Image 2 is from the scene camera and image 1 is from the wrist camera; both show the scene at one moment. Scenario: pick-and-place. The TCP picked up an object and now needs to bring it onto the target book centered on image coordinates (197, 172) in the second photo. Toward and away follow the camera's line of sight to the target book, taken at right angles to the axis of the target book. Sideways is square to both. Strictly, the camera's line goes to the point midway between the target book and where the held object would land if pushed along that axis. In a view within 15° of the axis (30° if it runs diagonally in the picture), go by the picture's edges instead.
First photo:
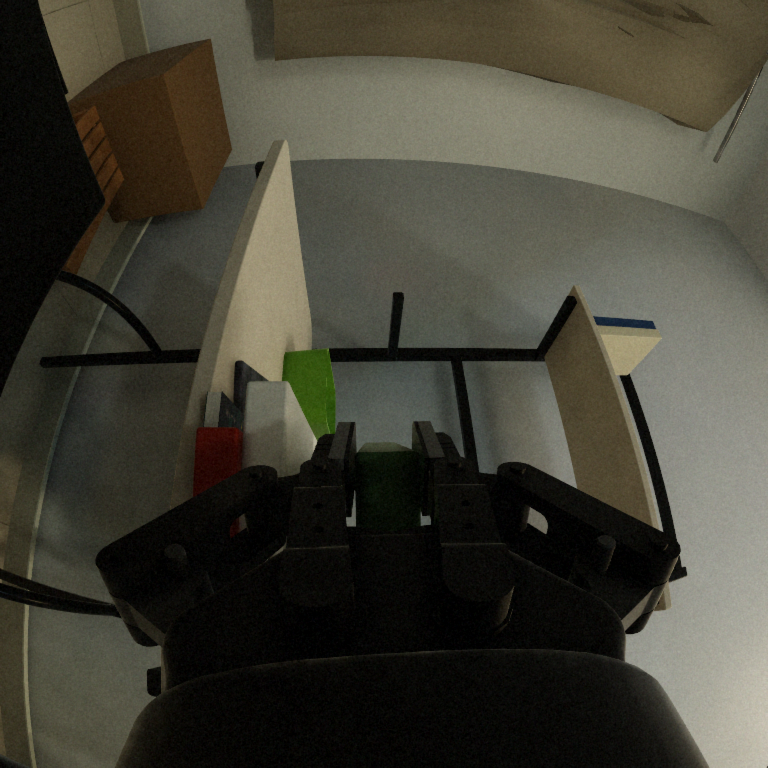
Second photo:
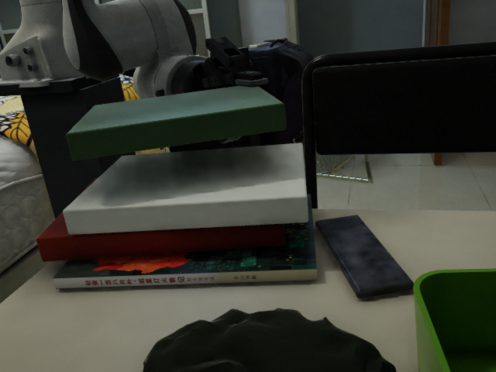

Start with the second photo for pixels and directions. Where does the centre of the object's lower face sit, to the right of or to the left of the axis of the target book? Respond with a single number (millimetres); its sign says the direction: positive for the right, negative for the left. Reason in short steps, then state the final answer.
Leading end at [180, 127], target book at [197, 172]
Gap along the axis ≈ 35.7 mm
Pushed straight on, it lands at [186, 162]
Its miss has a component of 9.5 px to the left
Scale that way ≈ 1.04 px/mm
Offset = 9.5 / 1.04 = 9.1 mm
So: -9.1
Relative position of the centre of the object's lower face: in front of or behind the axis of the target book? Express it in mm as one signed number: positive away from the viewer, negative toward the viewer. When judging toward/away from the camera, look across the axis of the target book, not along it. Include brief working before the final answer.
The second photo: leading end at [180, 127], target book at [197, 172]
The first photo: leading end at [364, 603], target book at [307, 567]
Let g be the gap along the axis, d the offset away from the second photo's camera, and s the offset to the right in the second photo
s ≈ -9.1 mm
In the second photo it looks 45.4 mm out along the axis: 0.95 g + 0.32 d = 45.4
In the first photo it looks 31.1 mm out along the axis: 0.99 g - 0.13 d - 0.05 s = 31.1
Solving: g = 35.7 mm, d = 36.0 mm
So: 36.0
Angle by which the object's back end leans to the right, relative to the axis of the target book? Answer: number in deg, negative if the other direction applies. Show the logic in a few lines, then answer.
Leading end at [180, 127]
20 mm back along its center line: [177, 107]
If it were straight, that would be at [177, 107]
The difference has a component of 0.1 px to the left
At about 1.05 px/mm, that's 0.1 / 1.05 = 0.1 mm
Its back end leans asin(0.1 / 20) = 0° that way
So: 0
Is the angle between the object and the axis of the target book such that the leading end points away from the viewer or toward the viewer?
Toward
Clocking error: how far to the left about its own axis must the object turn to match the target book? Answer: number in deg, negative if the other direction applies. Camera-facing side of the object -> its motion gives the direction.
14
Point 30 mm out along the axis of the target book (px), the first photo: [354, 568]
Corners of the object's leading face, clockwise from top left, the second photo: [98, 125], [257, 103], [287, 129], [72, 161]
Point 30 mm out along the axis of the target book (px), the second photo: [192, 141]
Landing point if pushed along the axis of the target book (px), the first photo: [300, 603]
